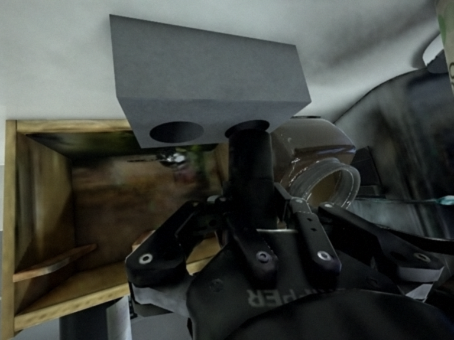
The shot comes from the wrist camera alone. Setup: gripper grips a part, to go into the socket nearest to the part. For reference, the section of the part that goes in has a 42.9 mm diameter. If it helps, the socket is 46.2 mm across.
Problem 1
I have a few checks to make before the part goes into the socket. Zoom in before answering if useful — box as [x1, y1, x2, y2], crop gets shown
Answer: [150, 110, 300, 260]
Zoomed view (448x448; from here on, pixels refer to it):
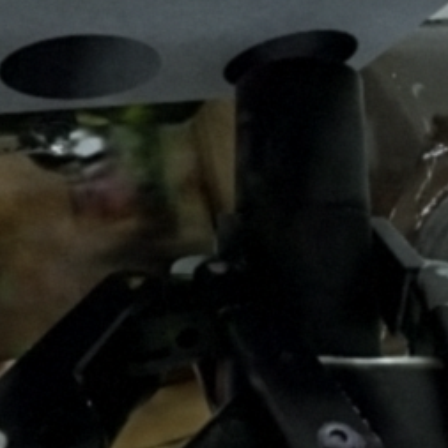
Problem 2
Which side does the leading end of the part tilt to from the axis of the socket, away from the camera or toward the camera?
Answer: Away
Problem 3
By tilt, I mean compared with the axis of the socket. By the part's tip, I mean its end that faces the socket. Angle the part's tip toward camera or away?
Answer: toward
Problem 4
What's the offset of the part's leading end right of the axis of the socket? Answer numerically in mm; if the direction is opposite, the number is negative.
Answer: 0.8
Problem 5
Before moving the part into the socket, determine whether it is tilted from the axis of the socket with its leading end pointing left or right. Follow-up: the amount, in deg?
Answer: Right, 10°
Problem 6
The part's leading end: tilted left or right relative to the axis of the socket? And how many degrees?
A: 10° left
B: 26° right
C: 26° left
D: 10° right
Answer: D
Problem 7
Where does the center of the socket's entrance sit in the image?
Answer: (289, 62)
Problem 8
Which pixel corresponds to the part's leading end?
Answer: (297, 86)
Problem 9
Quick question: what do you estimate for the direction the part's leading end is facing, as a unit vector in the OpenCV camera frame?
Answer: [0.01, -0.97, 0.26]
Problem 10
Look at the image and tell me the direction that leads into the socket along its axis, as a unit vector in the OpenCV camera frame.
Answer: [-0.18, -0.97, 0.16]
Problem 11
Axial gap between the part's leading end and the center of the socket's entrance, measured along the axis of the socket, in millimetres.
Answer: 8.0 mm
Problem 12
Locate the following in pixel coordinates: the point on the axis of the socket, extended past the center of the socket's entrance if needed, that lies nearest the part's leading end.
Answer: (294, 84)
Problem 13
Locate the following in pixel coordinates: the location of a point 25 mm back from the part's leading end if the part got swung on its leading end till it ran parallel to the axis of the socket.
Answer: (312, 156)
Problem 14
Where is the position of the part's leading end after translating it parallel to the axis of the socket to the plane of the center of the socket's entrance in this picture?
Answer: (292, 64)
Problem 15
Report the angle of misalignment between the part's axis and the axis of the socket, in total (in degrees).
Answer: 12°
